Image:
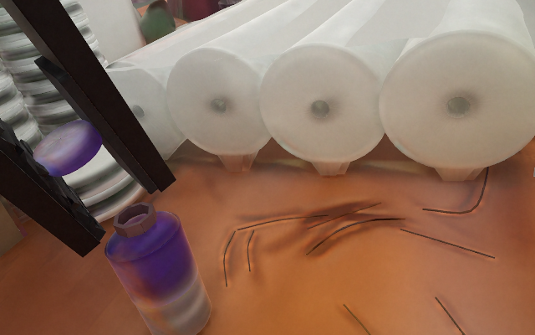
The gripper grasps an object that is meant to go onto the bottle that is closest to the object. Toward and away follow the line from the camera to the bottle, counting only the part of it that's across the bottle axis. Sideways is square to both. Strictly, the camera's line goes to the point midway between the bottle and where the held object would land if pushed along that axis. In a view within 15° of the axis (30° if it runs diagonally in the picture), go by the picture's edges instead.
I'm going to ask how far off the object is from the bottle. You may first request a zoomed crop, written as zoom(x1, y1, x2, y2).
zoom(0, 110, 180, 290)
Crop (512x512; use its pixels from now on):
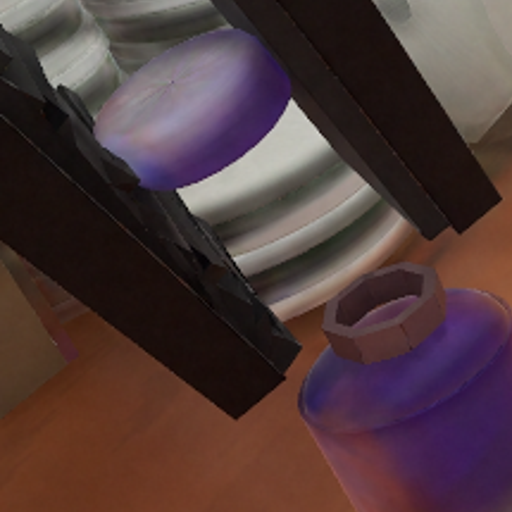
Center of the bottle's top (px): (380, 298)
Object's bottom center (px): (217, 132)
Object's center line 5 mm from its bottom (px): (185, 97)
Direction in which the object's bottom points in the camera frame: [0.30, 0.67, 0.68]
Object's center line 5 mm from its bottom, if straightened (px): (195, 89)
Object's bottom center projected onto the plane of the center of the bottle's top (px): (311, 310)
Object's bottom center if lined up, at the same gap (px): (292, 117)
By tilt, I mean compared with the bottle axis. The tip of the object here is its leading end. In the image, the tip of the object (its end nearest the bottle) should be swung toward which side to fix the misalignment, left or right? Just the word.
left
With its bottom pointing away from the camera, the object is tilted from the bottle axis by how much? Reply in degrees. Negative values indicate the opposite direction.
9
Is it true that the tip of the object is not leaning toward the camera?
Yes
